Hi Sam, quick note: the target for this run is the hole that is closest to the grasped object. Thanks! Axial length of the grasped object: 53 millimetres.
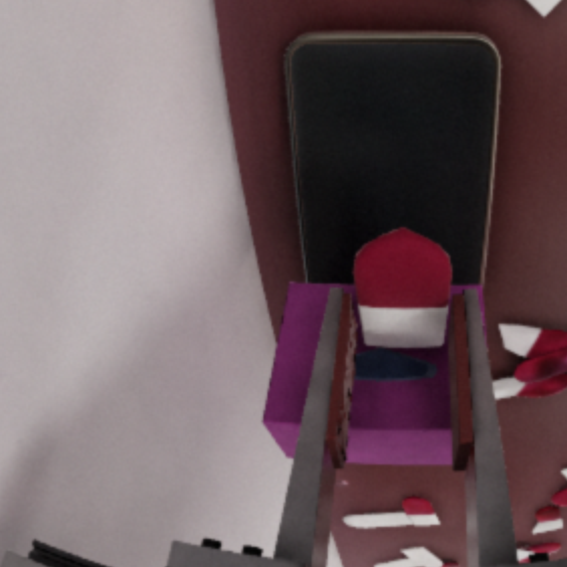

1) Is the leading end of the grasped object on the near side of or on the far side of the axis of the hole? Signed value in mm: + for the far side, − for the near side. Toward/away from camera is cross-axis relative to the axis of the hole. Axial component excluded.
5.8

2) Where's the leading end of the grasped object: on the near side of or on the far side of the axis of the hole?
Far side

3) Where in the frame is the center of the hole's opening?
[380, 363]

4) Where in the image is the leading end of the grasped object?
[404, 341]

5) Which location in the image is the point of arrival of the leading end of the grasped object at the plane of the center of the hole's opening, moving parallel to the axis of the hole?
[404, 345]

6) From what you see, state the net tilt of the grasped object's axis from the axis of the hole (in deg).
1 degree

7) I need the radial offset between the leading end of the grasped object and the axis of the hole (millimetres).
9.6 mm
